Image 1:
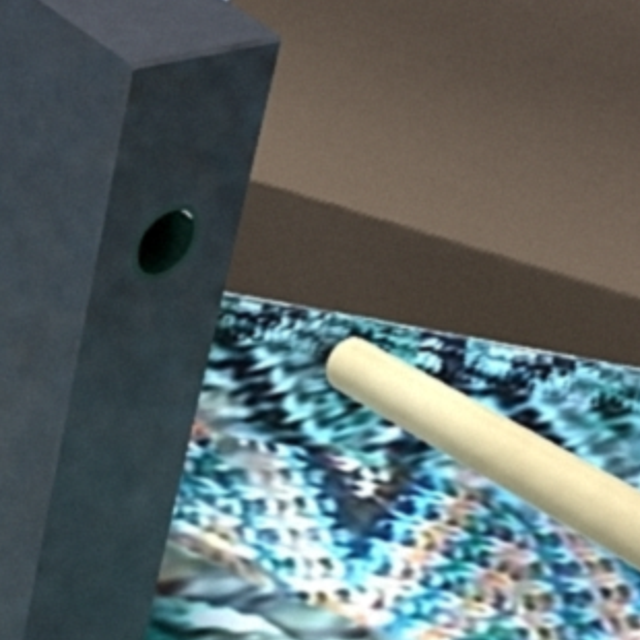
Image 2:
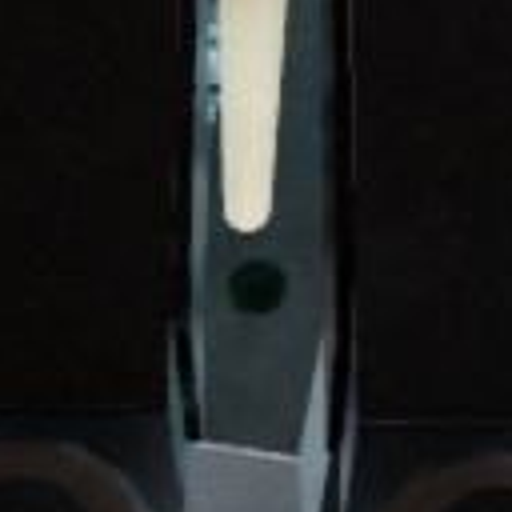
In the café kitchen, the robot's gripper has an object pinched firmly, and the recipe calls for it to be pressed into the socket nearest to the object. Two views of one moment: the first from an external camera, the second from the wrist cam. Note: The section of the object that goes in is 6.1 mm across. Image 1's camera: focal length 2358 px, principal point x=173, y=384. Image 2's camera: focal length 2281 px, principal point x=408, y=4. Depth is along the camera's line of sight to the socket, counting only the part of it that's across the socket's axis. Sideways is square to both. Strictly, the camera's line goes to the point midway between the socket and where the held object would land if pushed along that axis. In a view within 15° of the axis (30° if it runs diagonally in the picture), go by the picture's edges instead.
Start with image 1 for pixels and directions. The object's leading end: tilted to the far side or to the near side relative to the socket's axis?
far side
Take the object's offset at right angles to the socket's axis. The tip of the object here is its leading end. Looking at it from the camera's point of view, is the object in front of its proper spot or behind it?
front
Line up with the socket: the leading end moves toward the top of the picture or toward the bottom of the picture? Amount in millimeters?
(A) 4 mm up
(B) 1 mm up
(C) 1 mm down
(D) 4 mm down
C
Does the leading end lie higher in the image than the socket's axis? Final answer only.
yes
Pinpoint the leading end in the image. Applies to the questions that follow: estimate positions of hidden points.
x=342, y=359
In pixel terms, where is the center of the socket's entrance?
x=166, y=242
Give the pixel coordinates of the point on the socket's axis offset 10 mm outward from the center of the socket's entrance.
x=221, y=285
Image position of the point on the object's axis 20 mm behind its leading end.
x=468, y=431
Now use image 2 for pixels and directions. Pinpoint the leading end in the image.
x=246, y=210
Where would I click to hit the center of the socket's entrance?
x=257, y=286
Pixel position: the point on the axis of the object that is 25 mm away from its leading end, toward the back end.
x=248, y=160
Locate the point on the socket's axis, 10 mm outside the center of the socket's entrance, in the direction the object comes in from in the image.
x=254, y=257
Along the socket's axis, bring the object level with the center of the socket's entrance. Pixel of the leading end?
x=256, y=300
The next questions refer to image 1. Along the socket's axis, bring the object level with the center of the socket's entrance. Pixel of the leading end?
x=167, y=227
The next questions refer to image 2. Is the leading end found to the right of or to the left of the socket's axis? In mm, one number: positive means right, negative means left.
0
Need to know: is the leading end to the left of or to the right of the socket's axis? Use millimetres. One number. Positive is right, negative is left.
0
